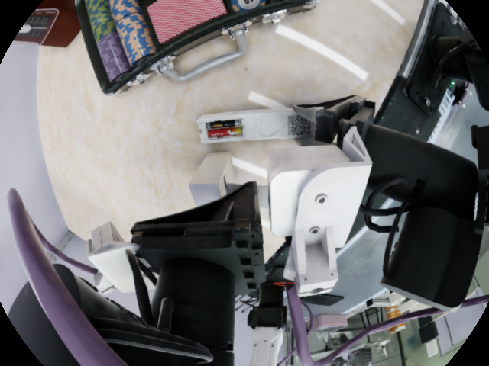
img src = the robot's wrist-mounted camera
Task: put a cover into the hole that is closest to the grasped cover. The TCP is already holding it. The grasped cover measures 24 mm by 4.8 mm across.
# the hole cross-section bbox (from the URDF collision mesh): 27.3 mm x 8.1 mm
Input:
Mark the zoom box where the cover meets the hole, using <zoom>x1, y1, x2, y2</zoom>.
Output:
<zoom>190, 150, 290, 250</zoom>
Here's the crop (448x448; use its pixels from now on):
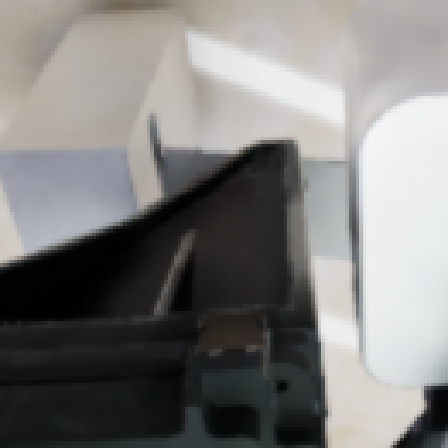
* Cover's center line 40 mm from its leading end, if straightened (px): [323, 188]
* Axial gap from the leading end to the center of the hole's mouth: 6.0 mm
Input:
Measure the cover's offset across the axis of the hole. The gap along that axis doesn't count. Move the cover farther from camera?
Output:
Yes
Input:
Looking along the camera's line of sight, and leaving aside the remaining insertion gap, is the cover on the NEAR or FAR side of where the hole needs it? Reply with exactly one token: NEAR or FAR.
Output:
NEAR
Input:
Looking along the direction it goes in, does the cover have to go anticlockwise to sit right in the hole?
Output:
Yes
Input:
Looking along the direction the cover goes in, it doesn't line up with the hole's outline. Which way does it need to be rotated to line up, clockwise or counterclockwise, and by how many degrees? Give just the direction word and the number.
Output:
counterclockwise 21
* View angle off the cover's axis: 65 degrees
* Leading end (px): [166, 191]
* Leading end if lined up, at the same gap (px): [179, 157]
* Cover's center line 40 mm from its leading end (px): [318, 206]
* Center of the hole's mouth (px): [158, 157]
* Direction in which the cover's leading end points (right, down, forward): [-0.94, -0.07, 0.34]
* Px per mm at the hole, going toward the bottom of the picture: 3.6
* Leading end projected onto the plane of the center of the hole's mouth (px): [144, 191]
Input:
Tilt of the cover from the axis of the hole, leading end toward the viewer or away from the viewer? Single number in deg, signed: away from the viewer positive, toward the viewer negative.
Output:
11
